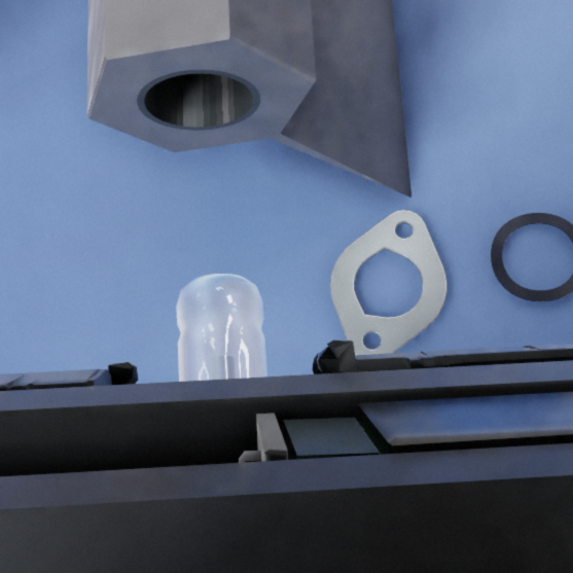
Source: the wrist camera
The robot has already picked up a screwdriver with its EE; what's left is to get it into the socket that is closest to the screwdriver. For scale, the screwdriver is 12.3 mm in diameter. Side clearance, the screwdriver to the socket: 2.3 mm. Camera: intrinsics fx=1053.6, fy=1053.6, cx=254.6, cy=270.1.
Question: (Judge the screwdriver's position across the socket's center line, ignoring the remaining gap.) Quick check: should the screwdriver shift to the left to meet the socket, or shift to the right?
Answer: It should shift to the left.
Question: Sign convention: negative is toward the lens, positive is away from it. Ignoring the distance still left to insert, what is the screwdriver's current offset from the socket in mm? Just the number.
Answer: -3.2
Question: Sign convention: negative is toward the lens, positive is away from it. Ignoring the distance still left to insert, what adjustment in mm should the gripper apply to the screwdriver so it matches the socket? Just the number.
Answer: 3.2
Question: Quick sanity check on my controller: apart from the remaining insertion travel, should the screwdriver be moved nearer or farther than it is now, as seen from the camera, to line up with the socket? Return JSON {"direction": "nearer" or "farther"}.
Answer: {"direction": "farther"}
